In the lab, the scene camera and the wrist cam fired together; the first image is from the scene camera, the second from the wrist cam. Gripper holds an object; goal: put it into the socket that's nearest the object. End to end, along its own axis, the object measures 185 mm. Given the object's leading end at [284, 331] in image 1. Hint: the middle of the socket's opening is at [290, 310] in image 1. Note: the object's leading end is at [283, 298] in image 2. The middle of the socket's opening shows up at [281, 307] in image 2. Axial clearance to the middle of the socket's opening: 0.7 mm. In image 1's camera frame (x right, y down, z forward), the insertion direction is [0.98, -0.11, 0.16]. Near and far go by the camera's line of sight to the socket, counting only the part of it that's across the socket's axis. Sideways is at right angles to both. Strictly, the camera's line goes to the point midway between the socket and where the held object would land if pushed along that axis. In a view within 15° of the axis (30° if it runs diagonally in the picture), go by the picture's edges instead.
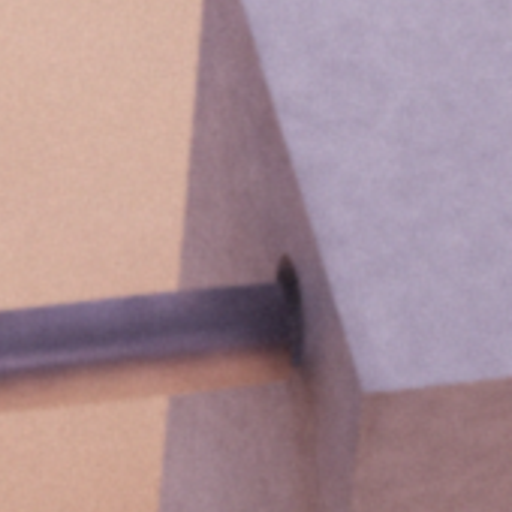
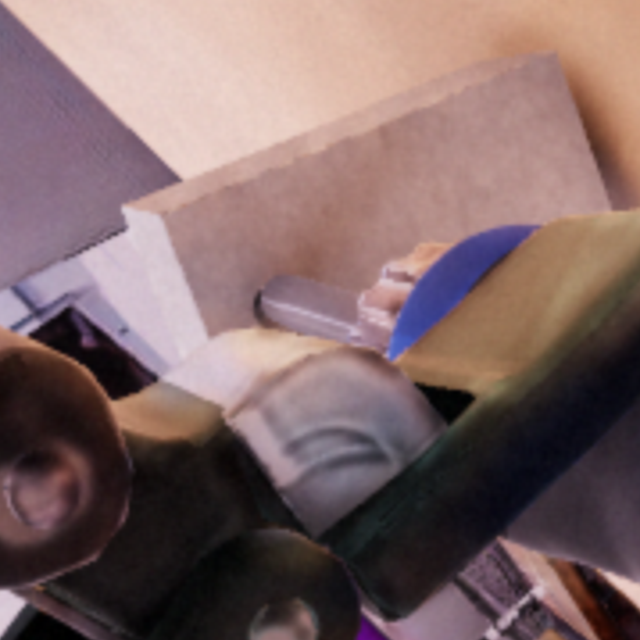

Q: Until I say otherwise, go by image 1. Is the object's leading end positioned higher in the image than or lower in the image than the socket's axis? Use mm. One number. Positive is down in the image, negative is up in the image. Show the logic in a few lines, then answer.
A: Leading end at [284, 331], socket at [290, 310]
Gap along the axis ≈ 0.7 mm
Pushed straight in, it lands at [293, 330]
Its miss has a component of 20.1 px down in the image
Scale that way ≈ 12.85 px/mm
Offset = 20.1 / 12.85 = 1.6 mm
=> 1.6
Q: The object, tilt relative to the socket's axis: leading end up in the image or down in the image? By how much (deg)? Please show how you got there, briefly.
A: Leading end at [284, 331]
10 mm back along its center line: [157, 344]
If it were straight, that would be at [159, 345]
The difference has a component of 0.8 px up in the image
At about 12.89 px/mm, that's 0.8 / 12.89 = 0.1 mm
Its back end leans asin(0.1 / 10) = 1° that way, so its leading end points down in the image
=> 1° down
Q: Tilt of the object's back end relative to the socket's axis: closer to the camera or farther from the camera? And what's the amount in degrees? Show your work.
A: If it were straight, the object would be seen about 78° from end-on
It's seen about 83° from end-on
Its back end leans 83 - 78 = 5° farther from the camera, so its leading end points closer to the camera
=> 5° farther
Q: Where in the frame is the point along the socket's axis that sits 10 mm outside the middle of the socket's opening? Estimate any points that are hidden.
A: [164, 324]
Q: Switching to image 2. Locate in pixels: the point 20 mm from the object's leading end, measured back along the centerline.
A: [333, 315]
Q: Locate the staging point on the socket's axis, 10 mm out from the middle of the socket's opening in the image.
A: [300, 314]
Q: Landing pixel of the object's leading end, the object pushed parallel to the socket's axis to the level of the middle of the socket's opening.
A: [282, 297]
